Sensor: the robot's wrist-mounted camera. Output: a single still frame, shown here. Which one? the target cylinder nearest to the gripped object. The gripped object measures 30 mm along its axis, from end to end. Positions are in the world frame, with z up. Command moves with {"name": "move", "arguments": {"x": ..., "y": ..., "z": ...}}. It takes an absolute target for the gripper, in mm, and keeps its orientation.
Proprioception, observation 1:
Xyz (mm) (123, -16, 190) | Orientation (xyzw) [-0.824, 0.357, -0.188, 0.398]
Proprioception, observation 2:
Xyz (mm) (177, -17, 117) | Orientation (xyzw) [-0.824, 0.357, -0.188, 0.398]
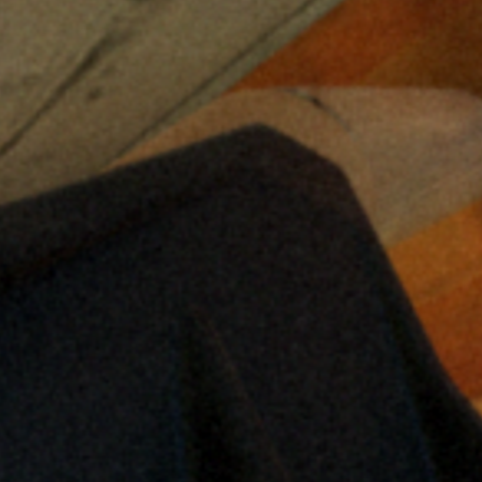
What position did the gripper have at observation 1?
(123, -16, 190)
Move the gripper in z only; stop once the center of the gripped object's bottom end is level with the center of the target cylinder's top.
{"name": "move", "arguments": {"x": 177, "y": -17, "z": 110}}
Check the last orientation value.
[-0.824, 0.357, -0.188, 0.398]
